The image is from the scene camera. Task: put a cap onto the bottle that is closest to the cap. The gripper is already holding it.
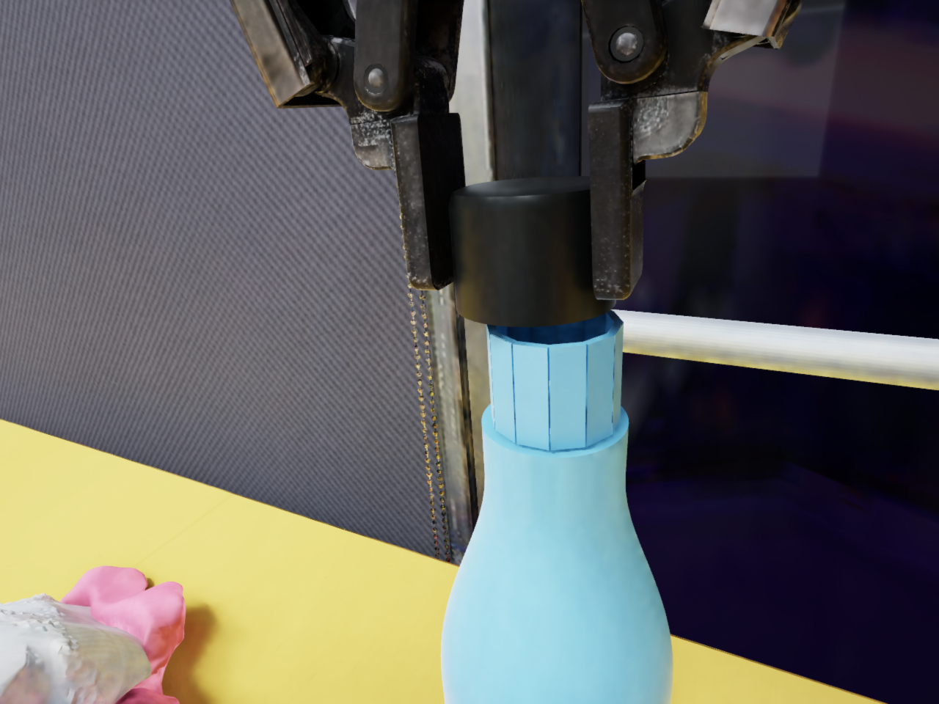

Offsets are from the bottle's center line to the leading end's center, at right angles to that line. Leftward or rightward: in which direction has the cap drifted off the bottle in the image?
Leftward

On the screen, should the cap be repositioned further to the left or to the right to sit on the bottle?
It should be repositioned further to the right.

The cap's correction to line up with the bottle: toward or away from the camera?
Toward

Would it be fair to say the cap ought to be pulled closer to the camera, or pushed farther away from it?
pulled

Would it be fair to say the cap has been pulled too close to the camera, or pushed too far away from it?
pushed

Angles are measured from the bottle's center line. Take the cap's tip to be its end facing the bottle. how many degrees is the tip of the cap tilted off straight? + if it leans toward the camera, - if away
+3°

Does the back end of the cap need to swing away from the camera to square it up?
No
